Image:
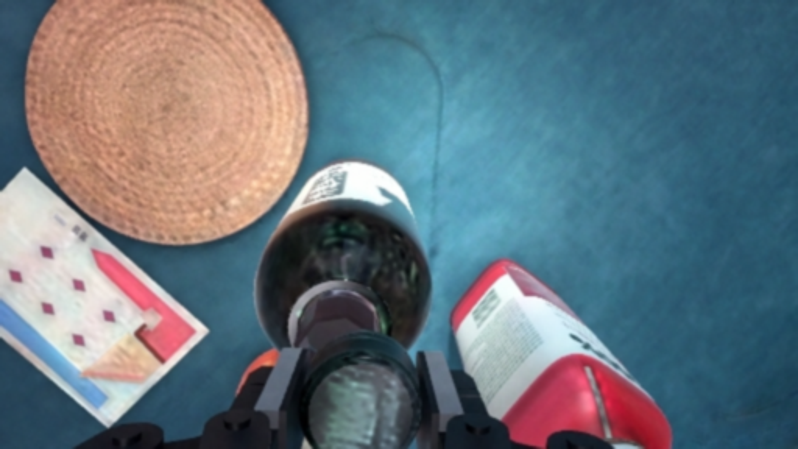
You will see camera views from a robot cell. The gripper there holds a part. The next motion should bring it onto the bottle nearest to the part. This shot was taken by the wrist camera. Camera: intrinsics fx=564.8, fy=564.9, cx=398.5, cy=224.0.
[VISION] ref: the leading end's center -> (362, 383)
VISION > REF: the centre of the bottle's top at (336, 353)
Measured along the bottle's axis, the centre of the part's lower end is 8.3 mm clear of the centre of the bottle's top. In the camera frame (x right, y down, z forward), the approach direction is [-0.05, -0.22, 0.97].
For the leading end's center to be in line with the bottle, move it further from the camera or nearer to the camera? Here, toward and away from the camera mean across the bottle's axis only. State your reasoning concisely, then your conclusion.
Leading end at (362, 383), bottle at (336, 353)
Gap along the axis ≈ 8.3 mm
Pushed straight on, it lands at (362, 368)
Its miss has a component of 13.3 px further from the camera
Scale that way ≈ 3.34 px/mm
Offset = 13.3 / 3.34 = 4.0 mm
So: Nearer
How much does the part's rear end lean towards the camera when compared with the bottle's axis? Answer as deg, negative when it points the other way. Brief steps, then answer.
Leading end at (362, 383)
10 mm back along its center line: (361, 398)
If it were straight, that would be at (361, 403)
The difference has a component of 4.5 px nearer to the camera
At about 3.69 px/mm, that's 4.5 / 3.69 = 1.2 mm
Its rear end leans asin(1.2 / 10) = 7° that way, so its leading end points further from the camera
So: 7
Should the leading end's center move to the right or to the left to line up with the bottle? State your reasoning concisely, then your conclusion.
Leading end at (362, 383), bottle at (336, 353)
Gap along the axis ≈ 8.3 mm
Pushed straight on, it lands at (362, 368)
Its miss has a component of 26.4 px to the right
Scale that way ≈ 3.63 px/mm
Offset = 26.4 / 3.63 = 7.3 mm
So: Left
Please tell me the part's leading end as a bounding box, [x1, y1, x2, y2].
[306, 329, 417, 436]
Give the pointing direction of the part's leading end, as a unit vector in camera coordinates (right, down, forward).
[-0.05, -0.10, 0.99]
